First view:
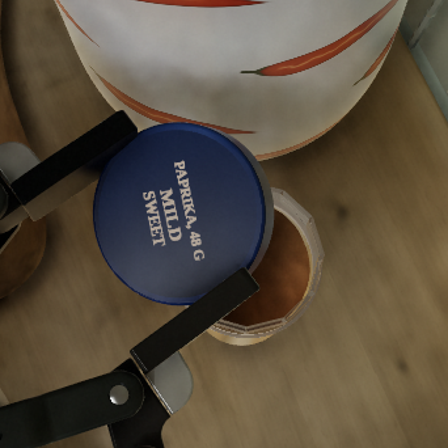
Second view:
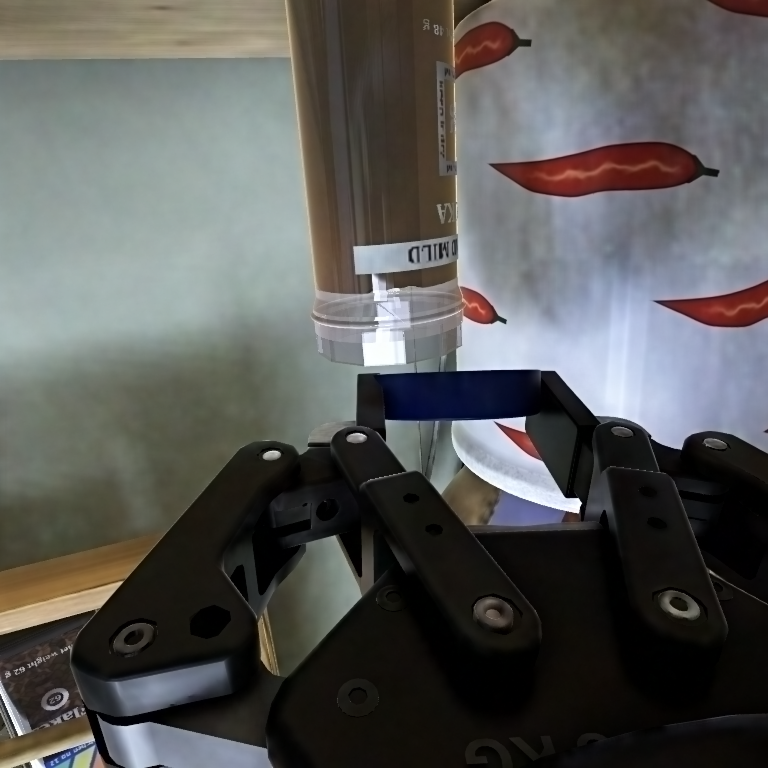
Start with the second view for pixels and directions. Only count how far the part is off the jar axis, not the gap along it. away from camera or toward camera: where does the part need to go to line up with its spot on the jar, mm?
away from camera, 5.0 mm
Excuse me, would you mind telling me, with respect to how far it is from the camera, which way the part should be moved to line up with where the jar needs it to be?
Farther from the camera
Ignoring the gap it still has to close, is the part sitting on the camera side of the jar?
Yes
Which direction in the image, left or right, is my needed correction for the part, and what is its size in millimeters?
Left, 19.1 mm
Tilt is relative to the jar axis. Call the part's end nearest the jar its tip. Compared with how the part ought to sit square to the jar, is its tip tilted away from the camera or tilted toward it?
Away from the camera
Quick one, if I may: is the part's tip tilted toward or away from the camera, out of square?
Away
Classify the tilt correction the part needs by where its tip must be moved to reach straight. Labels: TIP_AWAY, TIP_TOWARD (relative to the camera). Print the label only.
TIP_TOWARD
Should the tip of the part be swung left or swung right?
It should be swung left.
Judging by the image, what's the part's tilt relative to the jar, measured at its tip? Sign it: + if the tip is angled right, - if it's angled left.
2°
